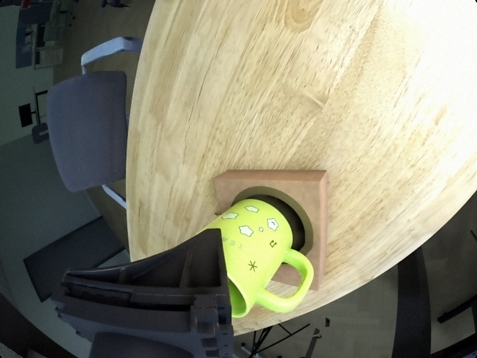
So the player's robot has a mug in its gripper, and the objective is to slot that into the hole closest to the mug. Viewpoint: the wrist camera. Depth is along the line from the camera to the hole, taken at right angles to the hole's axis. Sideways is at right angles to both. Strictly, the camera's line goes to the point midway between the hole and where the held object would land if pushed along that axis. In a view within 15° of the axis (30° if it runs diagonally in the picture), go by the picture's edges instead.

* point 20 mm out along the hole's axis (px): [260, 239]
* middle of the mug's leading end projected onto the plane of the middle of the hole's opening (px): [261, 228]
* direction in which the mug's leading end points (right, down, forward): [0.55, -0.36, 0.75]
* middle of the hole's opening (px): [268, 229]
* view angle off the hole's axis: 44°

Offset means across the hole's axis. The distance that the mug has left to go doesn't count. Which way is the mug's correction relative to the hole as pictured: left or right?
Right

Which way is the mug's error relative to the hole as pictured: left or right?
Left
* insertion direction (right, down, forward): [0.55, -0.35, 0.76]

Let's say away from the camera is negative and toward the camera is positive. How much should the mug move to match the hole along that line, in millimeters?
+7 mm

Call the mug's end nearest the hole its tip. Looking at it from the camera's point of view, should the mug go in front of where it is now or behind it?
front
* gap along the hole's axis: 3 mm
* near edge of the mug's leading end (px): [277, 208]

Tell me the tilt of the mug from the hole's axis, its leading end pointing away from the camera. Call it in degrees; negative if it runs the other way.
-1

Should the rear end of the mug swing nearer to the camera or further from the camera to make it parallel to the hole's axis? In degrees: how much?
nearer, 1°
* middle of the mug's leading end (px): [260, 230]
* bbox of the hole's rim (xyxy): [236, 194, 305, 258]
